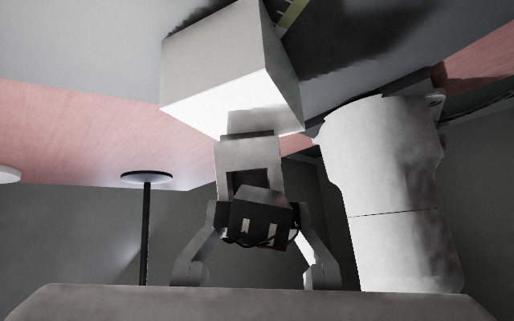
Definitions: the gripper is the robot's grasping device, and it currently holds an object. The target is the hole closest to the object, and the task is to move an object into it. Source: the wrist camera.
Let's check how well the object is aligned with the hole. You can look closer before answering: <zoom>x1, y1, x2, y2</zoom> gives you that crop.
<zoom>170, 140, 300, 270</zoom>
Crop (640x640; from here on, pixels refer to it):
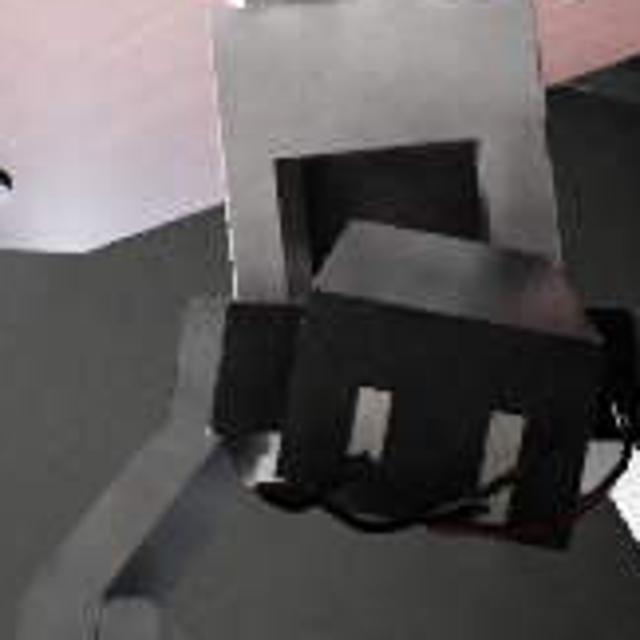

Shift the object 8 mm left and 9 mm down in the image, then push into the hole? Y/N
No. That move goes the wrong way. Twist the object 16° counterclockwise, as seen from its back end. Shift the object 8 mm left and 9 mm up in the image. Then slide it straight in.

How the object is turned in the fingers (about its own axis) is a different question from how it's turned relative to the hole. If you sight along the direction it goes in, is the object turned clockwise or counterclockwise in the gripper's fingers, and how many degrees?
Clockwise, 9 degrees

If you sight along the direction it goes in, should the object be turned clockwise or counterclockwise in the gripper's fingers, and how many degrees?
Counterclockwise, 9 degrees

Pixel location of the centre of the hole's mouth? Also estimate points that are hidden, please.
x=385, y=224

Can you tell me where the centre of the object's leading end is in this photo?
x=437, y=301

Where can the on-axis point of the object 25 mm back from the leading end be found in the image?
x=437, y=341

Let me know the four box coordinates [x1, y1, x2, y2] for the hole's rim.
[273, 137, 497, 310]

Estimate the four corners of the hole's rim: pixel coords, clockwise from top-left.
x=273, y=159, x=481, y=137, x=497, y=289, x=288, y=310

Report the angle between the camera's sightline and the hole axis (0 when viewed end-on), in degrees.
7

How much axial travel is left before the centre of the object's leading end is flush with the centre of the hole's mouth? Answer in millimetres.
Can't tell exactly from nearly end-on: about 5 to 24 mm. A side view would help.

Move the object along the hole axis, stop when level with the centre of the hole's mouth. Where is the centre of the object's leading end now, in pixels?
x=436, y=282
